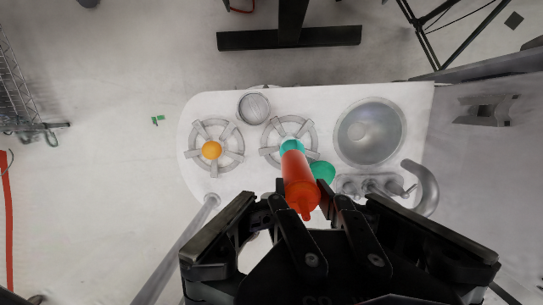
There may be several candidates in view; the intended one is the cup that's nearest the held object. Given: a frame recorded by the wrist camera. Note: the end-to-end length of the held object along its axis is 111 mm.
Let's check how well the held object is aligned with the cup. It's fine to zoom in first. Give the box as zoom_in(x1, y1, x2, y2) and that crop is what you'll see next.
zoom_in(240, 120, 380, 260)
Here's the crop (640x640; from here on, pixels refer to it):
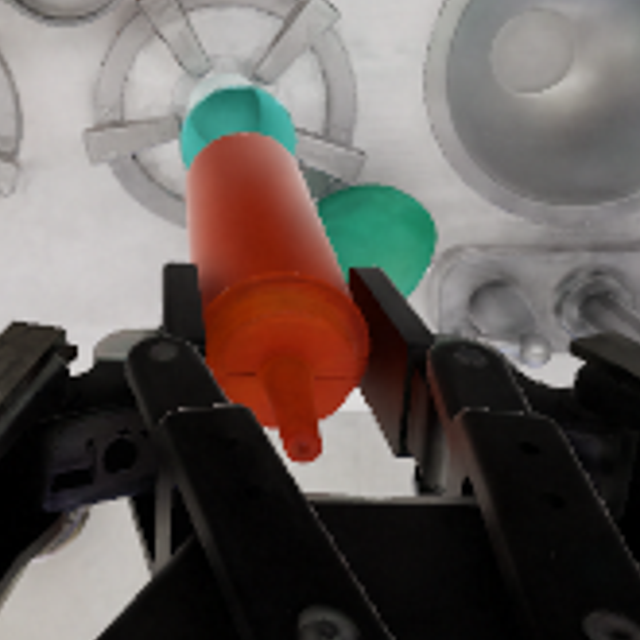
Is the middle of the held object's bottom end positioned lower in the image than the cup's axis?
no
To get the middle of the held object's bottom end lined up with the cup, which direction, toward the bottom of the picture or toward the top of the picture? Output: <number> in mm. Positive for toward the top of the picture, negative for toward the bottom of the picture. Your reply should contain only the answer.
-8.1
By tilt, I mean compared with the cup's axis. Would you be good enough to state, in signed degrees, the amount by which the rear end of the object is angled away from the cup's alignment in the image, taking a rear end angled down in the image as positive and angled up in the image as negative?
+6°
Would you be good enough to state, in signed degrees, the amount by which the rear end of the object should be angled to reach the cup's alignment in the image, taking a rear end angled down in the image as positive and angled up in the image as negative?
-6°
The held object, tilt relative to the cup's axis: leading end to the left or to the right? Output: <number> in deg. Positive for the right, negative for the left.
0
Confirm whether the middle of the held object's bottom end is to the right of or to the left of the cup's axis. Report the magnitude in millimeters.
left, 7.0 mm
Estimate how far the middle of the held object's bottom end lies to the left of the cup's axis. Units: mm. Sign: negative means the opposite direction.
7.0
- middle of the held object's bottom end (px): (242, 185)
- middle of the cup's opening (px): (237, 143)
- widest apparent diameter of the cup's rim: 113 px
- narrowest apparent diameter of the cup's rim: 107 px
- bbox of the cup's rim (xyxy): [182, 88, 294, 196]
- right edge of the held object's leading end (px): (301, 186)
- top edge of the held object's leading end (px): (245, 131)
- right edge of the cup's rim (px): (294, 143)
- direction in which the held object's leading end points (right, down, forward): [0.03, -0.34, 0.94]
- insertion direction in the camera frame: [0.02, -0.24, 0.97]
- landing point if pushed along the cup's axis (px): (221, 123)
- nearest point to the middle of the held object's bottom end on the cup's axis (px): (265, 211)
